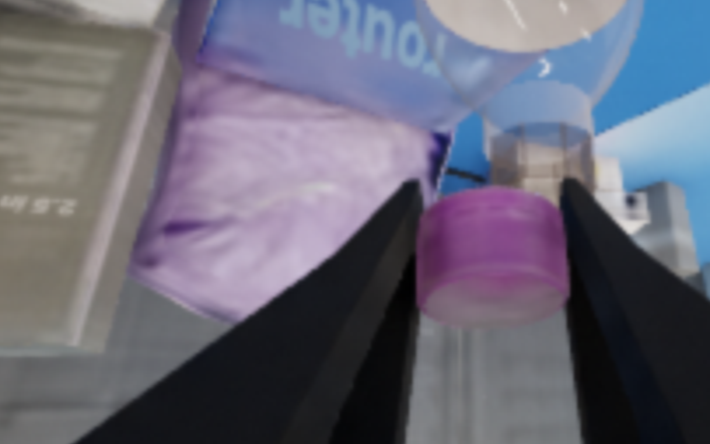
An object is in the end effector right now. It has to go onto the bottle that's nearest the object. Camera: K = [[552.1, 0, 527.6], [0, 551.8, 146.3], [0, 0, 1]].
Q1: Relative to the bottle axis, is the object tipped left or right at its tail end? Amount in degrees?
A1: 1° right
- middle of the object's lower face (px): (491, 226)
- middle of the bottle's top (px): (543, 196)
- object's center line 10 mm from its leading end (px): (492, 270)
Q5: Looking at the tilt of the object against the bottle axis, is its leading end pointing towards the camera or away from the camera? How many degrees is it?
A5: 11° away
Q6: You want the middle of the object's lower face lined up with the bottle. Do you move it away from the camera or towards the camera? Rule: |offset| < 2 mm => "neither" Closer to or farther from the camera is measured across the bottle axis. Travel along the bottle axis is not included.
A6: away
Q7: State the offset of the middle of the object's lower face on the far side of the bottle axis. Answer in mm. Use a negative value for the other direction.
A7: -6.3
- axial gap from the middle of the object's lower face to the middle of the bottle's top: 8.6 mm
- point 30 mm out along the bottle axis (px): (554, 334)
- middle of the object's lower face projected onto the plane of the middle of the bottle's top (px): (490, 188)
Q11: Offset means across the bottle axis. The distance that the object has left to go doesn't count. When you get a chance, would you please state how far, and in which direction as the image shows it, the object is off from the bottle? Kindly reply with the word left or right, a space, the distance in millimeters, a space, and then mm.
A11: left 11.6 mm
